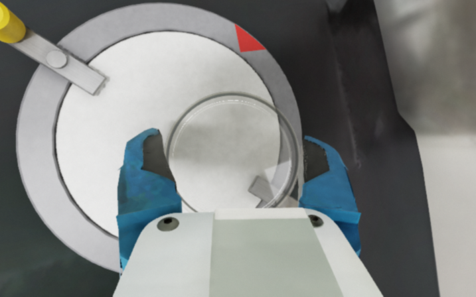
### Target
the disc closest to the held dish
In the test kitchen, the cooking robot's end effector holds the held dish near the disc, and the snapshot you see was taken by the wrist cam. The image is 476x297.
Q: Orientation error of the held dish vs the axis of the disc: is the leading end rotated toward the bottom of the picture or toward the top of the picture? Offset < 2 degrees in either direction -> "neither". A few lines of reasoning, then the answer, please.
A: Leading end at (232, 157)
10 mm back along its center line: (233, 156)
If it were straight, that would be at (236, 158)
The difference has a component of 2.4 px toward the top of the picture
At about 1.42 px/mm, that's 2.4 / 1.42 = 1.7 mm
Its rear end leans asin(1.7 / 10) = 10° that way, so its leading end points toward the bottom of the picture
Final answer: down
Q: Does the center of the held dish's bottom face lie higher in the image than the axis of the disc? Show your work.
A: Leading end at (232, 157), disc at (182, 139)
Gap along the axis ≈ 24.2 mm
Pushed straight on, it lands at (224, 155)
Its miss has a component of 16.7 px toward the bottom of the picture
Scale that way ≈ 1.24 px/mm
Offset = 16.7 / 1.24 = 13.5 mm
Final answer: no
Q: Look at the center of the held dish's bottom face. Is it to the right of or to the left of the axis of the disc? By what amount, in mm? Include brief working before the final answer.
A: Leading end at (232, 157), disc at (182, 139)
Gap along the axis ≈ 24.2 mm
Pushed straight on, it lands at (224, 155)
Its miss has a component of 41.8 px to the right
Scale that way ≈ 1.24 px/mm
Offset = 41.8 / 1.24 = 33.7 mm
Final answer: right, 33.7 mm
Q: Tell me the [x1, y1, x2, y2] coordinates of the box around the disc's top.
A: [56, 30, 280, 249]
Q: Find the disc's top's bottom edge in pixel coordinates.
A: (182, 248)
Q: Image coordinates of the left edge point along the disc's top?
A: (55, 139)
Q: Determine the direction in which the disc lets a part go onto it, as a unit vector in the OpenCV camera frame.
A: [-0.32, 0.01, 0.95]
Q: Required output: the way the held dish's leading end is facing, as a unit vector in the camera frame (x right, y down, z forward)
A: [-0.06, 0.18, 0.98]
